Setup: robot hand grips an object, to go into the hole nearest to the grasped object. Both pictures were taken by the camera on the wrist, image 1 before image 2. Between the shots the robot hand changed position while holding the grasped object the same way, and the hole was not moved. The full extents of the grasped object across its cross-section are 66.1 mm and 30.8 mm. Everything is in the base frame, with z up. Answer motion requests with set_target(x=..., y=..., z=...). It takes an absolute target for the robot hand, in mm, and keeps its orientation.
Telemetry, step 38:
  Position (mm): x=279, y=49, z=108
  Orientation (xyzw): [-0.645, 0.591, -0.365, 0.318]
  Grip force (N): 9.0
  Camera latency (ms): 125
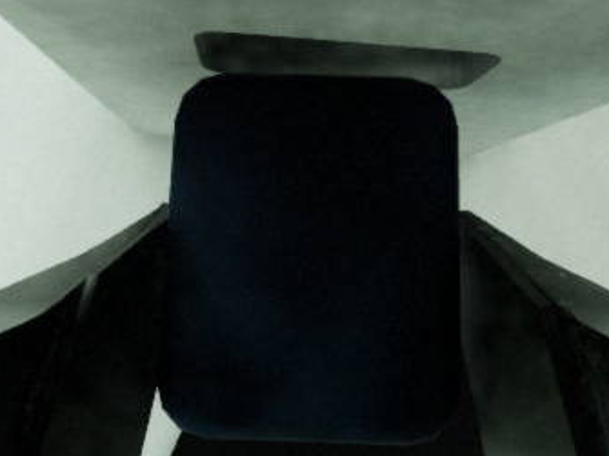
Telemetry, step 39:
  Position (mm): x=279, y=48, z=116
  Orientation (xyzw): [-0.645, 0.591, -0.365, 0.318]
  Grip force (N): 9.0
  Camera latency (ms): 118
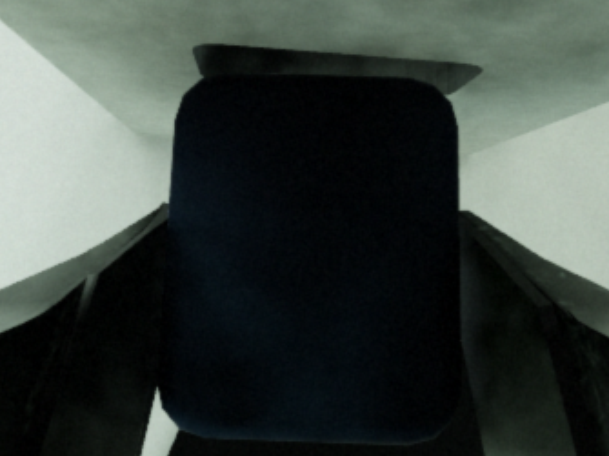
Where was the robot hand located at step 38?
x=279, y=49, z=108
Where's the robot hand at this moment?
x=279, y=48, z=116
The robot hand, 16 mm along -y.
set_target(x=279, y=32, z=116)
